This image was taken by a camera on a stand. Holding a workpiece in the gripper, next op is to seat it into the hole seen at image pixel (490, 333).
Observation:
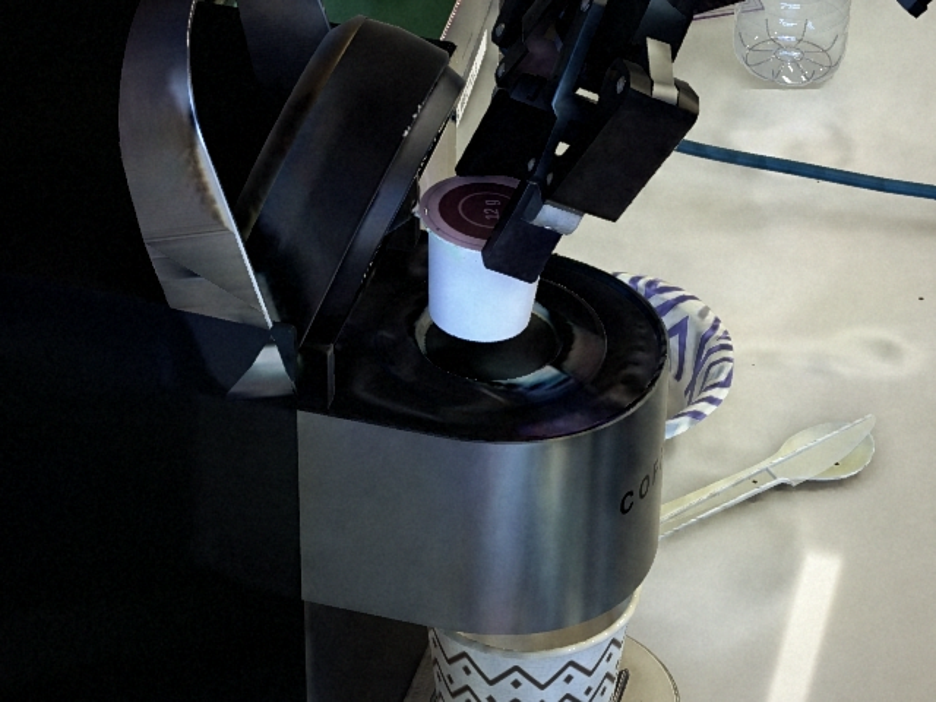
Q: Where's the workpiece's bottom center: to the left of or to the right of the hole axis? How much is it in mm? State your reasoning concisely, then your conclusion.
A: Bottom at (479, 313), hole at (490, 333)
Gap along the axis ≈ 10.2 mm
Pushed straight in, it lands at (478, 336)
Its miss has a component of 11.6 px left
Scale that way ≈ 2.75 px/mm
Offset = 11.6 / 2.75 = 4.2 mm
=> 4.2 mm left

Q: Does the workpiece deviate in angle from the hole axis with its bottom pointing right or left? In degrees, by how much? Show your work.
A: Bottom at (479, 313)
30 mm back along its center line: (486, 245)
If it were straight, that would be at (480, 245)
The difference has a component of 6.3 px right
At about 2.81 px/mm, that's 6.3 / 2.81 = 2.2 mm
Its top leans asin(2.2 / 30) = 4° that way, so its bottom points left
=> 4 degrees left

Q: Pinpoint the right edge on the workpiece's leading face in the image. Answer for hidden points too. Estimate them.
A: (529, 317)

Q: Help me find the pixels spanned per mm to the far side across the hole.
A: 1.6

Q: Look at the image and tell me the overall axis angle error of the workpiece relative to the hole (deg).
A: 4
